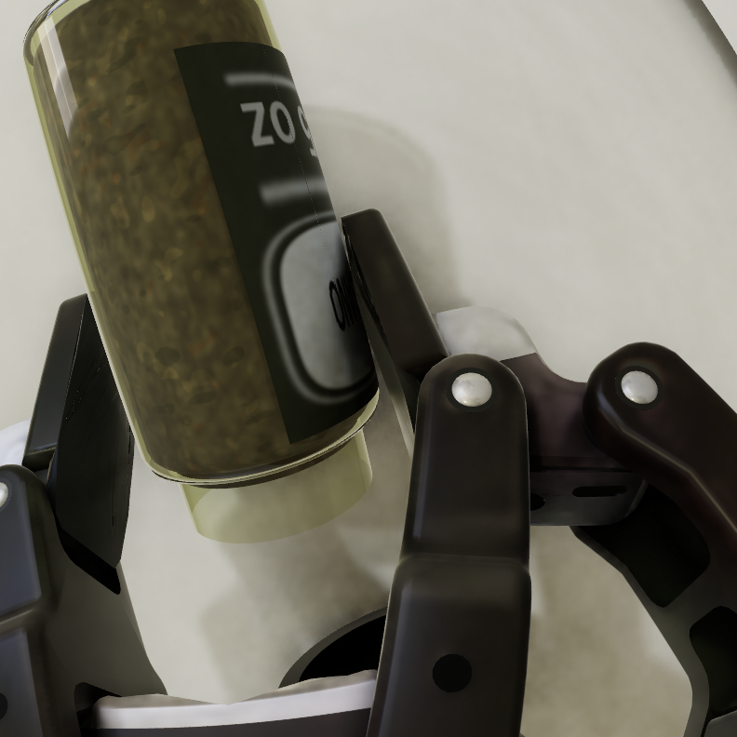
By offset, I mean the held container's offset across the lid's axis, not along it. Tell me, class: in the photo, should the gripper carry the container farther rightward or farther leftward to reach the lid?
It should carry it farther rightward.
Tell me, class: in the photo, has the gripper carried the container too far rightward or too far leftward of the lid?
It has carried it too far leftward.
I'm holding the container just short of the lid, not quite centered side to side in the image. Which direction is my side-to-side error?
Leftward.
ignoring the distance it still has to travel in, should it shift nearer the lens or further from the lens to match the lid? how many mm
nearer the lens, 3.2 mm
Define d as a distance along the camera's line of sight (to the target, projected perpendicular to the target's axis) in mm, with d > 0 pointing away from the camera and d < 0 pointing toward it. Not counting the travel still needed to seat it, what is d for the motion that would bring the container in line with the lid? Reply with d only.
-3.2
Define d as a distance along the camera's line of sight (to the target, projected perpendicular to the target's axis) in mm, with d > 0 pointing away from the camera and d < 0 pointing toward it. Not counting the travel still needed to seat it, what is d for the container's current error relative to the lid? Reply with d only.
3.2
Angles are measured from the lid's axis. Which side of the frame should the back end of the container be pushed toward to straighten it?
Left
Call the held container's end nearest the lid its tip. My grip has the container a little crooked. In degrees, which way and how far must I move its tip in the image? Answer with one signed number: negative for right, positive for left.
-8.5°
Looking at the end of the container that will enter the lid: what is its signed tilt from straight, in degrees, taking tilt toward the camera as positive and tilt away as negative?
-15.5°
